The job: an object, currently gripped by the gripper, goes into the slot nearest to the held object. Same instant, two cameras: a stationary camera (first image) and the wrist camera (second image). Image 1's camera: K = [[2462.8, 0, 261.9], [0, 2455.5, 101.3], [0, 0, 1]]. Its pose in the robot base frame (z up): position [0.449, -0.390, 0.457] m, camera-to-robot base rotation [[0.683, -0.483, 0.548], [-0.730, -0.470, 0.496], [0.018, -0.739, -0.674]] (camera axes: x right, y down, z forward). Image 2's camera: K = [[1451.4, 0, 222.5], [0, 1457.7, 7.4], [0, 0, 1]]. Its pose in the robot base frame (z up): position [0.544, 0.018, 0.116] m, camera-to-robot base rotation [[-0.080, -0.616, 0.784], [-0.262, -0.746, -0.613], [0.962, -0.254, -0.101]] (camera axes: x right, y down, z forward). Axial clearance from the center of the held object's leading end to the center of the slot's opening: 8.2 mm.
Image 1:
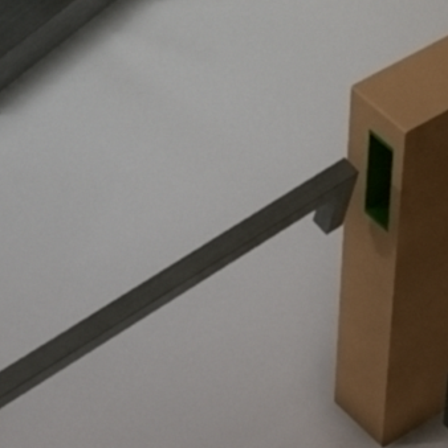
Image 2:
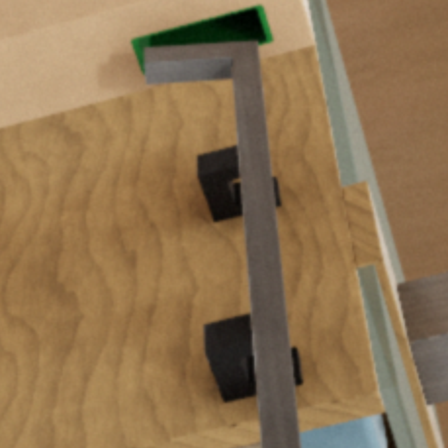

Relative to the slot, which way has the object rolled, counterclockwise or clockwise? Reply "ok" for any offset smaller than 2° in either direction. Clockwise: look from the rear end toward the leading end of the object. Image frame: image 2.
clockwise

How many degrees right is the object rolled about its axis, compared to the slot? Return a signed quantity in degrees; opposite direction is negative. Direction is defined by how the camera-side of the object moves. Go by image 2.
13

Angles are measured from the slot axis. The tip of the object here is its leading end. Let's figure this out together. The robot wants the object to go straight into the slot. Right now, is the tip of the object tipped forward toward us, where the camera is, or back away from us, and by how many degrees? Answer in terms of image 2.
Forward toward us, 3 degrees.

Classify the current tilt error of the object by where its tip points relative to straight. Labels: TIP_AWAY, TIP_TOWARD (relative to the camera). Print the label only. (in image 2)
TIP_TOWARD

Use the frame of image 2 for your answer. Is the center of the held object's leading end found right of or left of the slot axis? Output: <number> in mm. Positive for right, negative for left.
0

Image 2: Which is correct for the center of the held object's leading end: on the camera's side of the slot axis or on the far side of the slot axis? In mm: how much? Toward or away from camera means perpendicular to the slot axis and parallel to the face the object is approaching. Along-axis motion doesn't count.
2 mm to the camera's side

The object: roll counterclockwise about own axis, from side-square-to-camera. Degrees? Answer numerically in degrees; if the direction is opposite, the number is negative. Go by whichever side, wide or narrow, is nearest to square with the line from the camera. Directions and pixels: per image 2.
1
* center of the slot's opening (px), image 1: [378, 181]
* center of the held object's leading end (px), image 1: [344, 191]
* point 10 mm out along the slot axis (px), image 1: [343, 200]
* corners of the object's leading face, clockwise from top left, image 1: [345, 155], [360, 171], [343, 225], [328, 209]
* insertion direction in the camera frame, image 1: [0.79, -0.40, 0.46]
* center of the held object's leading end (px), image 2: [201, 54]
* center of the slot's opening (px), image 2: [202, 40]
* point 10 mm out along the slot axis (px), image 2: [203, 69]
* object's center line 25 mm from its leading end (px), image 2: [205, 140]
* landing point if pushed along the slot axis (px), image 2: [200, 31]
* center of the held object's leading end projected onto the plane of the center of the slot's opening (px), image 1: [373, 175]

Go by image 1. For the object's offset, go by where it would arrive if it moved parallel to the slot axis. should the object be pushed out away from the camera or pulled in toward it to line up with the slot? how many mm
pulled in toward the camera, 1 mm

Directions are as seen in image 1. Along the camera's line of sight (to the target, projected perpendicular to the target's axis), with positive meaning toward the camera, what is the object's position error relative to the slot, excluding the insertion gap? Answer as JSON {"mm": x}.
{"mm": -1}
